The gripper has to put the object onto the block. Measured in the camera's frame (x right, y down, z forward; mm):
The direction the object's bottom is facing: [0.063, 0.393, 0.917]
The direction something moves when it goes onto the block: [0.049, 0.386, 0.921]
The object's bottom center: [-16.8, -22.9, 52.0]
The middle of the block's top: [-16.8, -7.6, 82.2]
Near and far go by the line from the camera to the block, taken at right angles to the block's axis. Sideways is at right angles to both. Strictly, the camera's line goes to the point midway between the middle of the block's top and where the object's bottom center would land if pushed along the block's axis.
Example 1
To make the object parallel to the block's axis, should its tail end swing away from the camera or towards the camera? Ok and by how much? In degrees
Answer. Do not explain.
Towards, 1 deg
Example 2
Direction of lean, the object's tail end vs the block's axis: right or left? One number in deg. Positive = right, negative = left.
0
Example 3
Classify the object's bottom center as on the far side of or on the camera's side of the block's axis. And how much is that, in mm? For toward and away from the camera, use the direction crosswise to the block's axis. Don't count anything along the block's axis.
Far side, 1.5 mm
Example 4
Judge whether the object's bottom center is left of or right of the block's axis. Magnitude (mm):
Right, 2.5 mm
